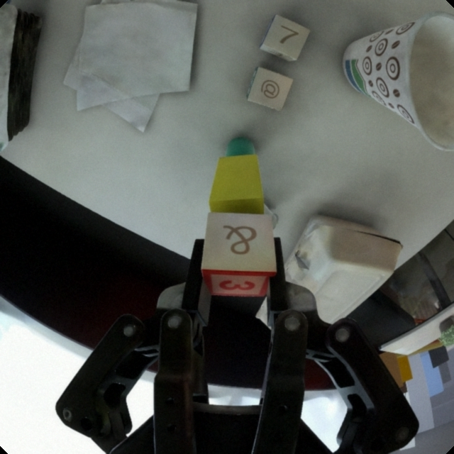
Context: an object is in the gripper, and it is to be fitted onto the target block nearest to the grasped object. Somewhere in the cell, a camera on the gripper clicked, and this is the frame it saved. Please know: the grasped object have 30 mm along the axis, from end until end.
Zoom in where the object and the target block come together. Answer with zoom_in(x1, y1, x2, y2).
zoom_in(160, 180, 320, 340)
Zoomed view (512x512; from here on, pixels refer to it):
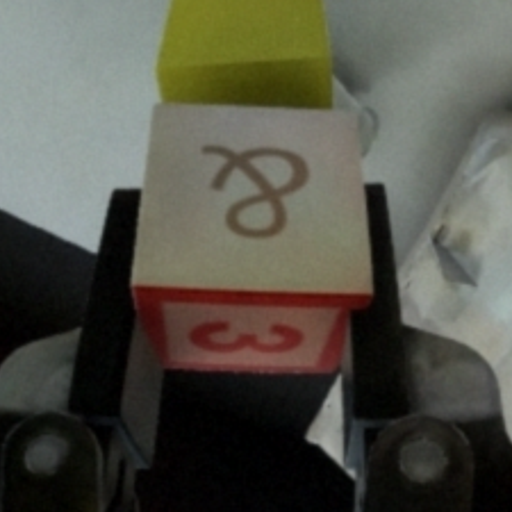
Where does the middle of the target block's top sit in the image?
(250, 132)
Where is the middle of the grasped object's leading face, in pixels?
(250, 164)
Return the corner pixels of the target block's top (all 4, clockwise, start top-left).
(152, 68), (332, 55), (335, 188), (180, 197)
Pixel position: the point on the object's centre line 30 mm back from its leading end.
(246, 338)
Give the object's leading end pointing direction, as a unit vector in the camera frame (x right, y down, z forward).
[0.04, -0.80, 0.60]
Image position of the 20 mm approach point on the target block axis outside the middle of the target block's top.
(247, 216)
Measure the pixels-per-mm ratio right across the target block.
5.8
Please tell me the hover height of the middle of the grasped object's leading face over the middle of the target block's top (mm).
8.0 mm
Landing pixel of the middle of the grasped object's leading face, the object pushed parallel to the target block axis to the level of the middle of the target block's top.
(251, 133)
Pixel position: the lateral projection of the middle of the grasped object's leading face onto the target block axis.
(249, 163)
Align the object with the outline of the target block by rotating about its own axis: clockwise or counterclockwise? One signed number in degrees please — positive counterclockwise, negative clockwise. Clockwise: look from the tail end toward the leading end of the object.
9
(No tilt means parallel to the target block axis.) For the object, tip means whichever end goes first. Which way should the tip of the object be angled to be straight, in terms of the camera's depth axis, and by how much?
Away from the camera, 12°
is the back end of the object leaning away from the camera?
yes
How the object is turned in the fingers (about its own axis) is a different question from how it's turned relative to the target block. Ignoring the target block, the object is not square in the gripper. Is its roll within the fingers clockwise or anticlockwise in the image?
Clockwise
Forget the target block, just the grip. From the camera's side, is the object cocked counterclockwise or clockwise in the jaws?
clockwise
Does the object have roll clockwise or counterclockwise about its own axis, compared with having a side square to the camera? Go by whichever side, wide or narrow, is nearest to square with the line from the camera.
Clockwise
